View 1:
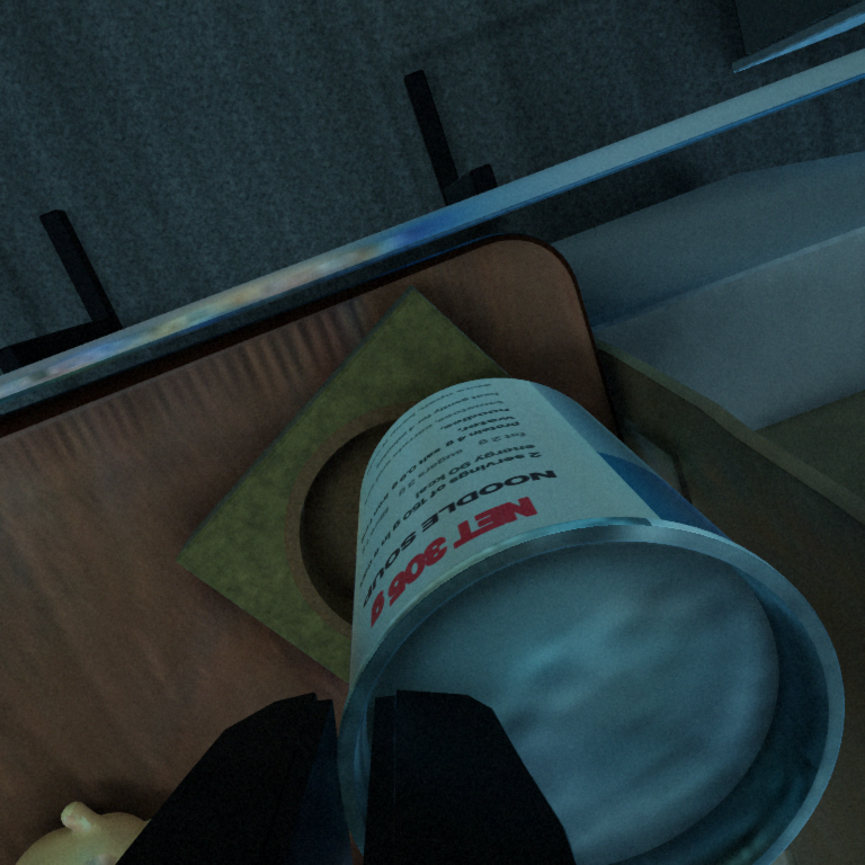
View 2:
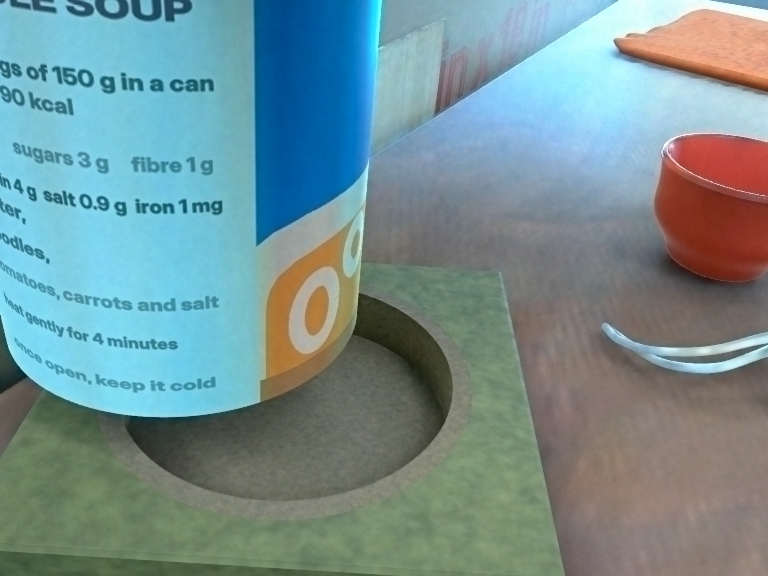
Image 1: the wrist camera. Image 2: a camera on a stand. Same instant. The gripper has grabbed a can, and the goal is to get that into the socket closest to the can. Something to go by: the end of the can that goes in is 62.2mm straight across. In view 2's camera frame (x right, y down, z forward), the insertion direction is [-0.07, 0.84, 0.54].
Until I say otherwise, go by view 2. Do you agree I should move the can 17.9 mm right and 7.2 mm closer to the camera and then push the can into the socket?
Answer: Yes. It's already straight, so go ahead.

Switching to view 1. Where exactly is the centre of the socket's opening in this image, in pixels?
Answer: [424, 535]

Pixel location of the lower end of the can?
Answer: [492, 507]

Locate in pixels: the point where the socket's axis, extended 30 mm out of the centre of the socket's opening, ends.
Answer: [434, 594]

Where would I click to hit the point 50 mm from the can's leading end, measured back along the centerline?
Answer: [542, 629]

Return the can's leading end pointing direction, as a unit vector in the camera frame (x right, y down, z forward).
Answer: [-0.08, -0.29, 0.95]

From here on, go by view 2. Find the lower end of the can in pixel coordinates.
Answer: [190, 304]

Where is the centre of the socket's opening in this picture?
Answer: [290, 371]

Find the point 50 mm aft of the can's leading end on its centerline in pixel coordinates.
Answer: [171, 29]

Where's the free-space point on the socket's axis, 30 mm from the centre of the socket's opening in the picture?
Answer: [289, 235]

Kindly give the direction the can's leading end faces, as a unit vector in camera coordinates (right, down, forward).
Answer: [-0.08, 0.84, 0.53]

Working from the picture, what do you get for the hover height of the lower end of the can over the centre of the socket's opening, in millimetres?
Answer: 11.9 mm

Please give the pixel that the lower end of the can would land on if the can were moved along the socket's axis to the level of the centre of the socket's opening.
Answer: [195, 354]

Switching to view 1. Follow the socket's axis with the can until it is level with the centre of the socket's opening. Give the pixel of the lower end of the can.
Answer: [485, 489]

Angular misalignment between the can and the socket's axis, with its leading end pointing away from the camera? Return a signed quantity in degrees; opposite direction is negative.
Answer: -1.2

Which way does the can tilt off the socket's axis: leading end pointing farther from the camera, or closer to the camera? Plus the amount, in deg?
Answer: Closer, 1.2°
